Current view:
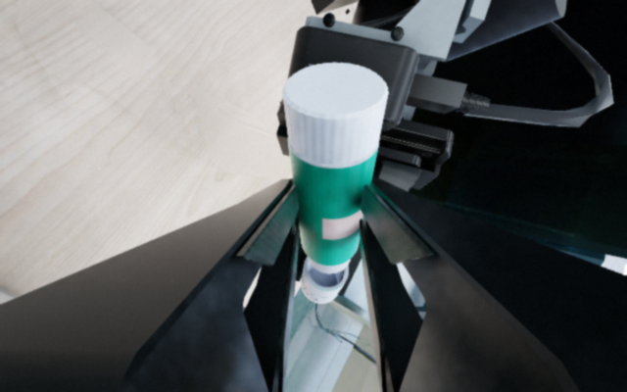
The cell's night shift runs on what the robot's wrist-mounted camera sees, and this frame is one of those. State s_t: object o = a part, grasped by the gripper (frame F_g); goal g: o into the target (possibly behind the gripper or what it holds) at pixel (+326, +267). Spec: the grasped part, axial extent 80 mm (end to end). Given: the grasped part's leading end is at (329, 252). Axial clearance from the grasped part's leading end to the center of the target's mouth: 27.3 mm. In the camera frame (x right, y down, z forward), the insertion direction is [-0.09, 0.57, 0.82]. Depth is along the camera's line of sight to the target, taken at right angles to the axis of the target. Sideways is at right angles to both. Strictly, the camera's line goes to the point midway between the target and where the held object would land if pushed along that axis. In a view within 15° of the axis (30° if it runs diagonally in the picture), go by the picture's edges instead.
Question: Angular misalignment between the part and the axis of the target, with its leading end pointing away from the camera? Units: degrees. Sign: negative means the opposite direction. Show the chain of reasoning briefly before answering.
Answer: Leading end at (329, 252)
50 mm back along its center line: (331, 177)
If it were straight, that would be at (353, 187)
The difference has a component of 3.5 px away from the camera
At about 2.56 px/mm, that's 3.5 / 2.56 = 1.4 mm
Its rear end leans asin(1.4 / 50) = 2° that way, so its leading end points toward the camera
Final answer: -2
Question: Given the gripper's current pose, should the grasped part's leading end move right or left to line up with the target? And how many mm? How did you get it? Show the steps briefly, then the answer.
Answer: Leading end at (329, 252), target at (326, 267)
Gap along the axis ≈ 27.3 mm
Pushed straight in, it lands at (322, 272)
Its miss has a component of 2.5 px left
Scale that way ≈ 1.87 px/mm
Offset = 2.5 / 1.87 = 1.3 mm
Final answer: Right, 1.3 mm
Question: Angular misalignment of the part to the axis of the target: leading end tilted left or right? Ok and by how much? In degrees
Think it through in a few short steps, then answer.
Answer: Leading end at (329, 252)
50 mm back along its center line: (331, 177)
If it were straight, that would be at (353, 187)
The difference has a component of 23.6 px left
At about 3.29 px/mm, that's 23.6 / 3.29 = 7.2 mm
Its rear end leans asin(7.2 / 50) = 8° that way, so its leading end points right
Final answer: Right, 8°
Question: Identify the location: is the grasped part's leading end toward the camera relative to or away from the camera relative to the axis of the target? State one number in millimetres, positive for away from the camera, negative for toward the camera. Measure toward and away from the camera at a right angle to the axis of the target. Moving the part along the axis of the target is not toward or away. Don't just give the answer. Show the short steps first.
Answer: Leading end at (329, 252), target at (326, 267)
Gap along the axis ≈ 27.3 mm
Pushed straight in, it lands at (322, 272)
Its miss has a component of 6.5 px toward the camera
Scale that way ≈ 1.78 px/mm
Offset = 6.5 / 1.78 = 3.7 mm
Final answer: -3.7
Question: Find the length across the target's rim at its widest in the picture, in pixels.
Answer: 40 px
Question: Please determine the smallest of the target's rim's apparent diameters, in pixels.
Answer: 37 px
